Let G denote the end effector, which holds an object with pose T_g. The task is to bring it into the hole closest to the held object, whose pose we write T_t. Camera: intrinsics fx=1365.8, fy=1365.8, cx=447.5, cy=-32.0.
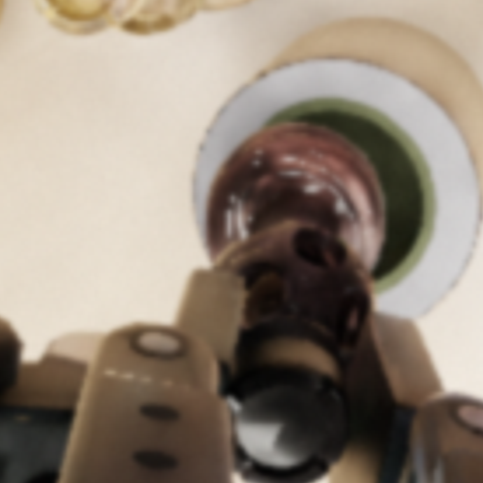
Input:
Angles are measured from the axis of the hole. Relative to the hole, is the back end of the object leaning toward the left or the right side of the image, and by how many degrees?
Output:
Toward the right side, 11 degrees
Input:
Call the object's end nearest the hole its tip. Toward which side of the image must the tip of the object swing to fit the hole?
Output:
Right
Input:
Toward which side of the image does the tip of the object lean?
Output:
Left
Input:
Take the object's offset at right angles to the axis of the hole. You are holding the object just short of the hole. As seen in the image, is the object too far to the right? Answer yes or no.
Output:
No
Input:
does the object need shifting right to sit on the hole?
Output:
yes
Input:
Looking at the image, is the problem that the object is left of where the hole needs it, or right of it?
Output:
It's left of it.
